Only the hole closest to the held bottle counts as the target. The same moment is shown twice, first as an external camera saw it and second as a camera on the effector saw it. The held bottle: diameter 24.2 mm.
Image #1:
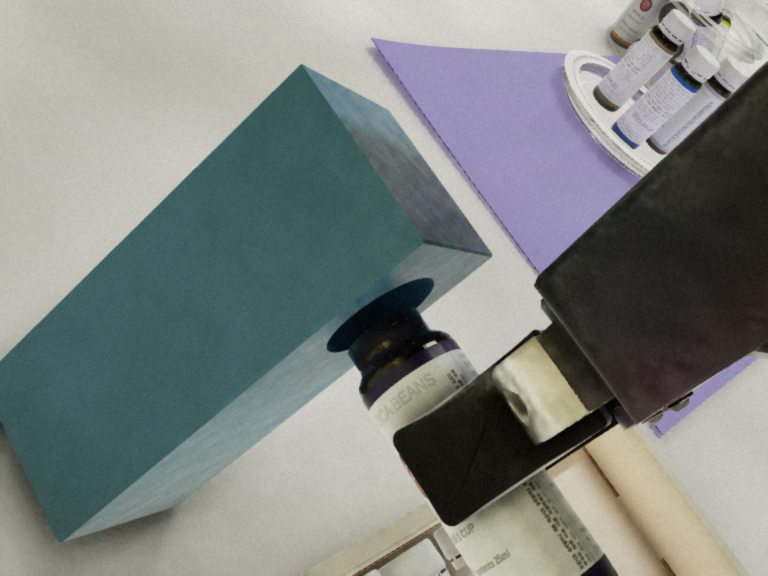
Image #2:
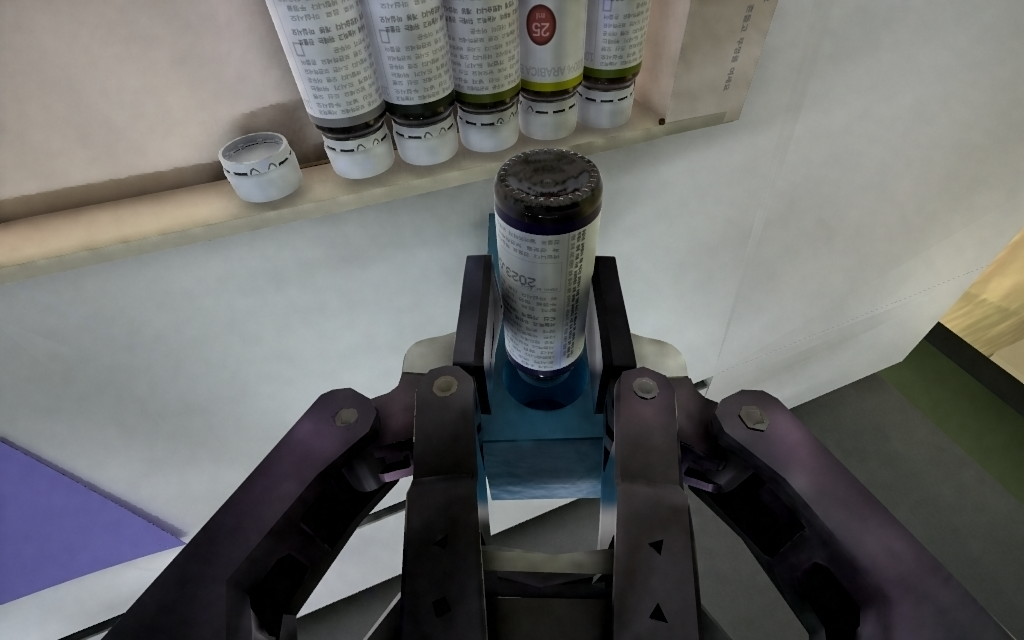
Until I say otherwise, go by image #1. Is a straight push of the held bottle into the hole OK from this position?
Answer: No. Move the held bottle 2 mm right. Then push it straight in.
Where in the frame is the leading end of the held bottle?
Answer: (382,332)
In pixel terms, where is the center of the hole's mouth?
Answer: (381,316)
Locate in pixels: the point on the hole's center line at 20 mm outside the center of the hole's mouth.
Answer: (430,391)
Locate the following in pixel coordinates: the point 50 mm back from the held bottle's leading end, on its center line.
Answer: (515,528)
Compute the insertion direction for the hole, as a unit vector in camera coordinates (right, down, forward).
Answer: [-0.53, -0.80, 0.28]
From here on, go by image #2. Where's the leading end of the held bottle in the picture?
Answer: (543,363)
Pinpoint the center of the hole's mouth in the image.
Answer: (545,373)
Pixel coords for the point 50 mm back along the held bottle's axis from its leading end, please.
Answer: (546,246)
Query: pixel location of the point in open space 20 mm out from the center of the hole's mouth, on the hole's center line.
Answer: (545,334)
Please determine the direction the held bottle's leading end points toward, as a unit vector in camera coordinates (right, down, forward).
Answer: [0.04, 0.65, 0.76]
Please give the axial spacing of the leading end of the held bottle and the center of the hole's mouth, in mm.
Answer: 3 mm
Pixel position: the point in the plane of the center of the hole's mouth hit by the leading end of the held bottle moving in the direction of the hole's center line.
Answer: (543,368)
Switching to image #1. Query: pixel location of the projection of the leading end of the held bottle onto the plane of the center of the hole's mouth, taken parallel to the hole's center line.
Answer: (375,321)
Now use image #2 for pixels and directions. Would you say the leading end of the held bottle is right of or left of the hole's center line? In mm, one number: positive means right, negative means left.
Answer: 0
